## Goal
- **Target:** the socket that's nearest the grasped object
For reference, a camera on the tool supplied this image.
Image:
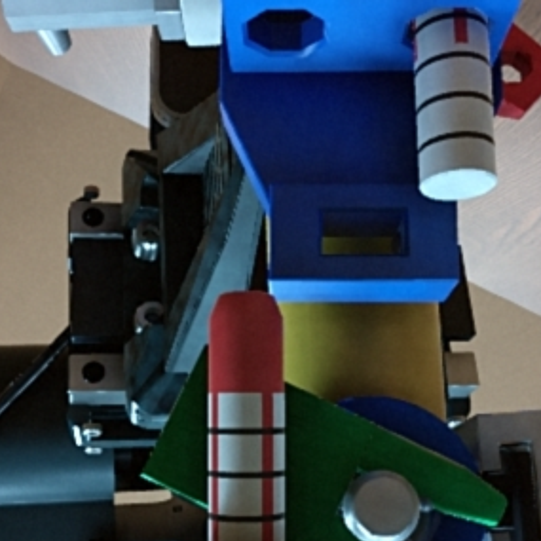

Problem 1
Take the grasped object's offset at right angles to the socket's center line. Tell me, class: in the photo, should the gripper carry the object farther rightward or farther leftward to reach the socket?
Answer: It should carry it farther rightward.

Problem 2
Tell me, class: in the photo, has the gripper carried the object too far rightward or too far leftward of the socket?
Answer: It has carried it too far leftward.

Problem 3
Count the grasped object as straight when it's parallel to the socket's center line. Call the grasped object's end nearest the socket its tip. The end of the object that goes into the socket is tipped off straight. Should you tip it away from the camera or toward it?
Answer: away

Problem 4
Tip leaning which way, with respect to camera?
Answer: Toward the camera.

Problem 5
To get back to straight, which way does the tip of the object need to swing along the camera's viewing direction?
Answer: Away from the camera

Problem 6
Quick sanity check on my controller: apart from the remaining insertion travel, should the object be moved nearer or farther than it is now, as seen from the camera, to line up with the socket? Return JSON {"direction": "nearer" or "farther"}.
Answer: {"direction": "nearer"}

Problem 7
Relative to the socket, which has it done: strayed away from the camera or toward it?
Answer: away

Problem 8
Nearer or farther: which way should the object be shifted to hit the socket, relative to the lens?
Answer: Nearer
